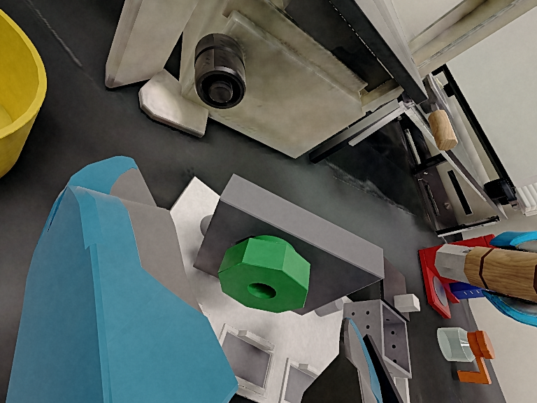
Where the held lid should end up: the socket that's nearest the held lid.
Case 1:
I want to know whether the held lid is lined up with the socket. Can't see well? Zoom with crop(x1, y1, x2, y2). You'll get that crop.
crop(200, 160, 370, 330)
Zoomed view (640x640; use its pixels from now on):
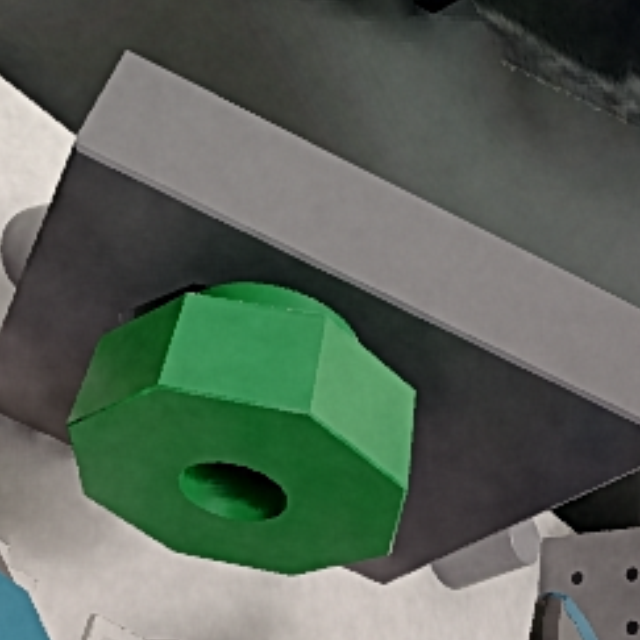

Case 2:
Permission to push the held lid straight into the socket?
Not yet. Tilt the held lid's tail end 4° to the left and 5° away from the viewer, pivoting on its leading end. Shift the held lid 18.3 mm away from the viewer. Then slide it straight in.
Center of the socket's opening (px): (257, 378)
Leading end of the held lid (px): (265, 345)
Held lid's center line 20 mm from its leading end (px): (237, 471)
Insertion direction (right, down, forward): [0.27, -0.70, 0.66]
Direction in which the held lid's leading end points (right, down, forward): [0.19, -0.66, 0.73]
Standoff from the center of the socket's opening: 4.4 mm
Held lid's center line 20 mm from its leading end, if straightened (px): (225, 473)
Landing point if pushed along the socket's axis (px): (273, 320)
